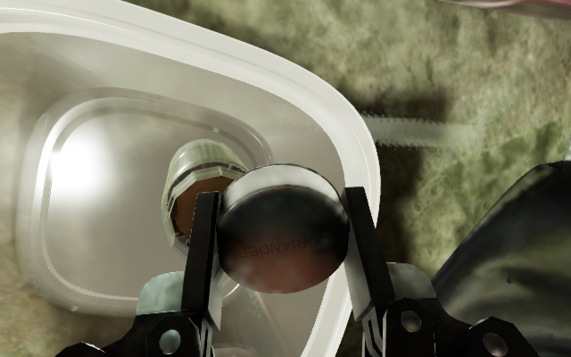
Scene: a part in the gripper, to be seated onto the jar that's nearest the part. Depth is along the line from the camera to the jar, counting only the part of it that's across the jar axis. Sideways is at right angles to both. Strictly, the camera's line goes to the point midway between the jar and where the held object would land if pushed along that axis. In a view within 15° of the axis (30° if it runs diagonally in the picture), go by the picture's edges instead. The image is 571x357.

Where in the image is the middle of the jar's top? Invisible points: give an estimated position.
(218, 222)
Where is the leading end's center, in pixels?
(280, 219)
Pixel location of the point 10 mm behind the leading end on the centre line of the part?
(282, 236)
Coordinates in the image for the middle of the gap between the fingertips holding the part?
(279, 201)
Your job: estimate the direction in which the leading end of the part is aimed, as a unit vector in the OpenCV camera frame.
[-0.07, -0.46, 0.89]
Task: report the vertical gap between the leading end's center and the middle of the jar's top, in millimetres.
9.6 mm
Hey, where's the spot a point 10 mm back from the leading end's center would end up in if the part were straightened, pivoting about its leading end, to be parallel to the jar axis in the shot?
(288, 230)
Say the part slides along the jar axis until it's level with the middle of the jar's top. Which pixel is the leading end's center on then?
(273, 210)
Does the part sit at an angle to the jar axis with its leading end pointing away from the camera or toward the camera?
Toward
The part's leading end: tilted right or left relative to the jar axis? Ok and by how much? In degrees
Right, 17°
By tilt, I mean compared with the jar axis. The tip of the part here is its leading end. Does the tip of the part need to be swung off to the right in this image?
No.
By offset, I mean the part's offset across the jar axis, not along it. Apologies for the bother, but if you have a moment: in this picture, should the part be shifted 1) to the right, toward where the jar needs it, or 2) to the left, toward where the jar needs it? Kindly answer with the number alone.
2
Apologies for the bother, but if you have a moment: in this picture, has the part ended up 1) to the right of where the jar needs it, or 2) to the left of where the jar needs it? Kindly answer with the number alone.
1
